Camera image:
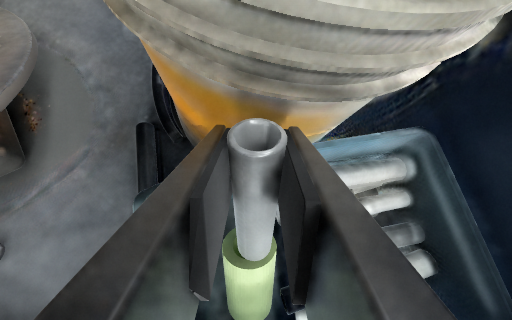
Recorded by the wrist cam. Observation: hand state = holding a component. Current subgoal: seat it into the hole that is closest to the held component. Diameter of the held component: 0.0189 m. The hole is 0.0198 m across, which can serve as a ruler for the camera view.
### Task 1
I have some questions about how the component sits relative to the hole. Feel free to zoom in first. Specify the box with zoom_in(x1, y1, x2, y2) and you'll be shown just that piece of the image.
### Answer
zoom_in(140, 100, 360, 320)
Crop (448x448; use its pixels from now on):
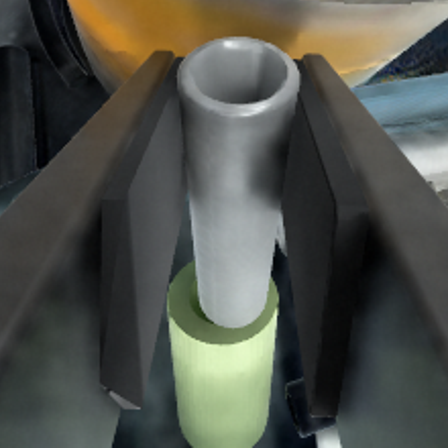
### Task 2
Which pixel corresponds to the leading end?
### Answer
(232, 294)
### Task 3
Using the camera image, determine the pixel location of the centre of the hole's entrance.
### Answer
(222, 294)
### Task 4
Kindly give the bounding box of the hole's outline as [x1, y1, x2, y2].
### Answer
[188, 267, 256, 324]
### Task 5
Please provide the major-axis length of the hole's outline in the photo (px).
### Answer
68
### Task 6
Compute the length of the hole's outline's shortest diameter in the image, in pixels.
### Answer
57
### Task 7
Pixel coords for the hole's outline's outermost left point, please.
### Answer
(188, 294)
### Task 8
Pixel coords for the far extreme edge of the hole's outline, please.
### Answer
(223, 267)
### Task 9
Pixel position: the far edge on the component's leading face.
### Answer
(232, 262)
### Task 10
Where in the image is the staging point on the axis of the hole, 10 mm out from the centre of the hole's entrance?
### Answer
(222, 270)
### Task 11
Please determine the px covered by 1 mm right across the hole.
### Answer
3.4
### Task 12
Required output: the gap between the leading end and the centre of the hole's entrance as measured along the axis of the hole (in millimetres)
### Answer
5
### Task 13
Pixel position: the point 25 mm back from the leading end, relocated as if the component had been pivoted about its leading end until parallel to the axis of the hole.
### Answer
(233, 228)
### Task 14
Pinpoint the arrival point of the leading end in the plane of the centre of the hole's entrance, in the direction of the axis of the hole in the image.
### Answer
(232, 306)
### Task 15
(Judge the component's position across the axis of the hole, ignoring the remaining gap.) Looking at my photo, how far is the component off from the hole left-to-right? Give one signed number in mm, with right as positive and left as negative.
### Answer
+3 mm
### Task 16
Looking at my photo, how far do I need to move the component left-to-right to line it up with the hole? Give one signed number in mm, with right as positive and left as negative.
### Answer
-3 mm
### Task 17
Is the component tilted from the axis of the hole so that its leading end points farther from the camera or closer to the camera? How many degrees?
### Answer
15 degrees farther
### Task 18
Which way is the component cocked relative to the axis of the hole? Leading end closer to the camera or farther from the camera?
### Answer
Farther
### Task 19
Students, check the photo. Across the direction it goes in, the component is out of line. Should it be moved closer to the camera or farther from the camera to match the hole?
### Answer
Farther
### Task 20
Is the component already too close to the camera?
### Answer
Yes
